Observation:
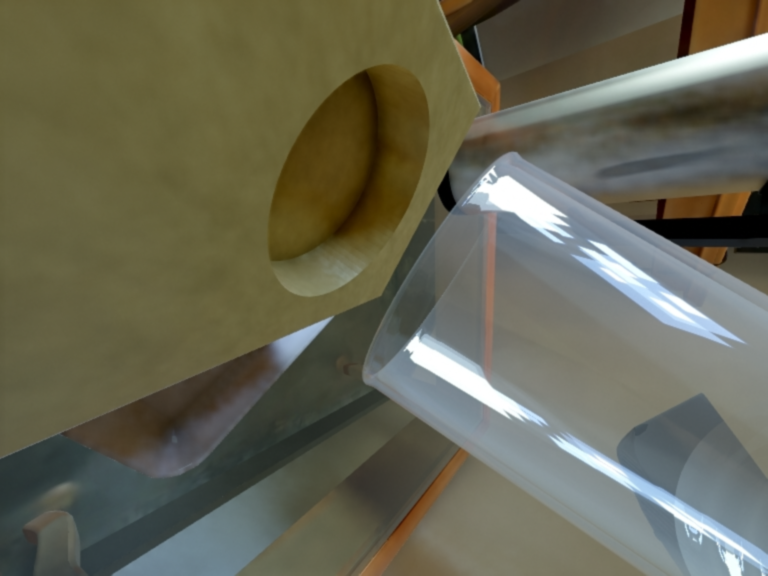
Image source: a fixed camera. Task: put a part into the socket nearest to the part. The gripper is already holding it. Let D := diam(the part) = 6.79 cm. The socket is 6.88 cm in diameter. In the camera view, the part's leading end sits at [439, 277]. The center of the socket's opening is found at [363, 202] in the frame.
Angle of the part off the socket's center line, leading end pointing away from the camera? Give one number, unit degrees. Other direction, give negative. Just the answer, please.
-0.9

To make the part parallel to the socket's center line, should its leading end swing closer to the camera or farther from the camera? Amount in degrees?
farther, 0.9 deg
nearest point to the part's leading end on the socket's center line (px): [452, 256]
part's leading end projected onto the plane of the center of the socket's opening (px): [352, 221]
